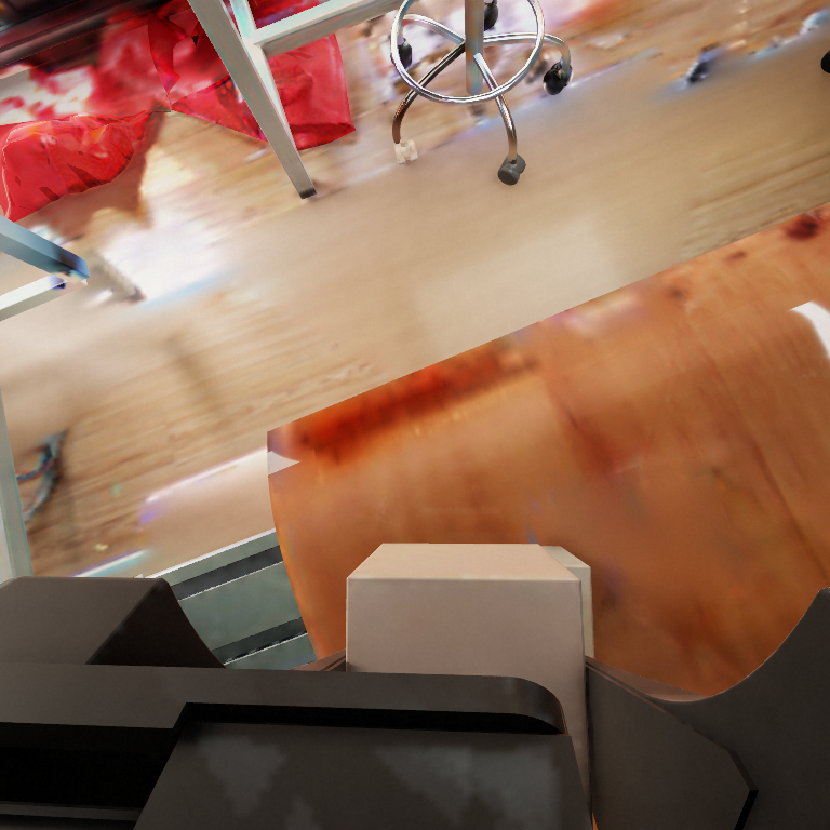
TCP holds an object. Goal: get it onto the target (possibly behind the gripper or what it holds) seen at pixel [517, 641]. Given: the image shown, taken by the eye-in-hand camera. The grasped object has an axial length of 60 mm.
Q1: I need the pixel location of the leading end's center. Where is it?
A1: (461, 625)
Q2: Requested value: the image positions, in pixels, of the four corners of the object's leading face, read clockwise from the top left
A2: (382, 542), (539, 543), (545, 713), (381, 707)
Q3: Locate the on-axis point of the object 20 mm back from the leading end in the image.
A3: (461, 644)
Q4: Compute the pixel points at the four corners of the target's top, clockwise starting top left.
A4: (442, 562), (592, 566), (598, 726), (442, 717)
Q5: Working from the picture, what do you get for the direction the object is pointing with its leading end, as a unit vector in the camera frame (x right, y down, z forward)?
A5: [0.08, 0.12, 0.99]
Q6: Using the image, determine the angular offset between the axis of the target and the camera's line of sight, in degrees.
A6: 19
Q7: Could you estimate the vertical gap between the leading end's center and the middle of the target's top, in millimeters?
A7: 17
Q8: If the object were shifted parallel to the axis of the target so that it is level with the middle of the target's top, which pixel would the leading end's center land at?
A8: (460, 612)
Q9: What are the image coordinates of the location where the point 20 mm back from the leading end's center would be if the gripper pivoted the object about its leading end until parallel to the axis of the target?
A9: (461, 644)
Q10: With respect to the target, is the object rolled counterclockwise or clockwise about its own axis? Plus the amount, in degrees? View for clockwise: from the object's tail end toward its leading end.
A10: 1° counterclockwise
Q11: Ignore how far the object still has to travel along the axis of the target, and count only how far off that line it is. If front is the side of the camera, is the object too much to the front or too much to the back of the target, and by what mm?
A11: Too much to the front, 15 mm.
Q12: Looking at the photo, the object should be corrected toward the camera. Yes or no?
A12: No
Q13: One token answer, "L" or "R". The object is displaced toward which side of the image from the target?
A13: L
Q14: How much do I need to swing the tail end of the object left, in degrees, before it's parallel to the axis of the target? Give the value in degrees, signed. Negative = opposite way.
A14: 0
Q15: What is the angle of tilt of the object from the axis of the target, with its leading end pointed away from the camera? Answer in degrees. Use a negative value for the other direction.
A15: 0
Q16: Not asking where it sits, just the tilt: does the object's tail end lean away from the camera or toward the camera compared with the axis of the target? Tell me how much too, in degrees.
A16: 0°
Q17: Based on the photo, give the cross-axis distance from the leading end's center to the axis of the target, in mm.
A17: 25
